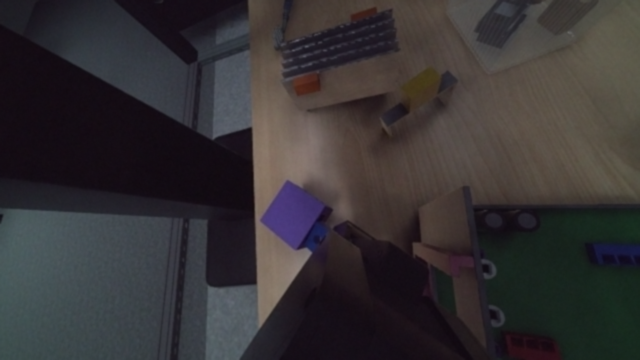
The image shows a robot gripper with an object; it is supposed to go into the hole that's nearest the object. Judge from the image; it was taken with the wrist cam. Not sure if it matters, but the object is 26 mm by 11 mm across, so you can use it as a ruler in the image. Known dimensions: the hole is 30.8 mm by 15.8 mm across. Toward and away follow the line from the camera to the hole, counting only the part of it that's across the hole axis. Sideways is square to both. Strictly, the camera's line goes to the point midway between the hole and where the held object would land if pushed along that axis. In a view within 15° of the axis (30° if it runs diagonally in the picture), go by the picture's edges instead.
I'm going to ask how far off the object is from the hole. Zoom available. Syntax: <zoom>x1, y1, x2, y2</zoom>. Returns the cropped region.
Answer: <zoom>280, 190, 380, 290</zoom>
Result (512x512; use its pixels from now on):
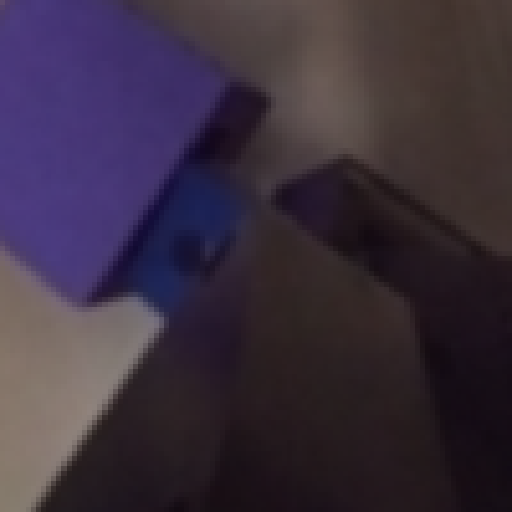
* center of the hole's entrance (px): [176, 197]
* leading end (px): [172, 220]
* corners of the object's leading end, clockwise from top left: [186, 160], [220, 159], [160, 276], [123, 283]
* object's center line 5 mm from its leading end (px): [191, 237]
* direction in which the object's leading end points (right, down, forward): [-0.69, -0.44, 0.57]
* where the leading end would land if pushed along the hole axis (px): [164, 214]
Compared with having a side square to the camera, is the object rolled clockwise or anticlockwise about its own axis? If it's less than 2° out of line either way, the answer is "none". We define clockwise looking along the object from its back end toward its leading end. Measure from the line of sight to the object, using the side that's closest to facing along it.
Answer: anticlockwise
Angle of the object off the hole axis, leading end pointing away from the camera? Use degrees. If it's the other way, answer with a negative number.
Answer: 14
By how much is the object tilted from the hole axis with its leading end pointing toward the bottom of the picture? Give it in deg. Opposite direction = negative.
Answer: -3
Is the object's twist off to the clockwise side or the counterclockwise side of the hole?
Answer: counterclockwise
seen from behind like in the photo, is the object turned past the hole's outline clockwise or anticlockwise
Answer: anticlockwise
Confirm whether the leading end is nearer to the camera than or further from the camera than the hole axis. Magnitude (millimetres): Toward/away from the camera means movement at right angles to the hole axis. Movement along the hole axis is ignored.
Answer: Hard to tell from this view: probably between 15 mm nearer and 2 mm further. A closer look or another angle would help.
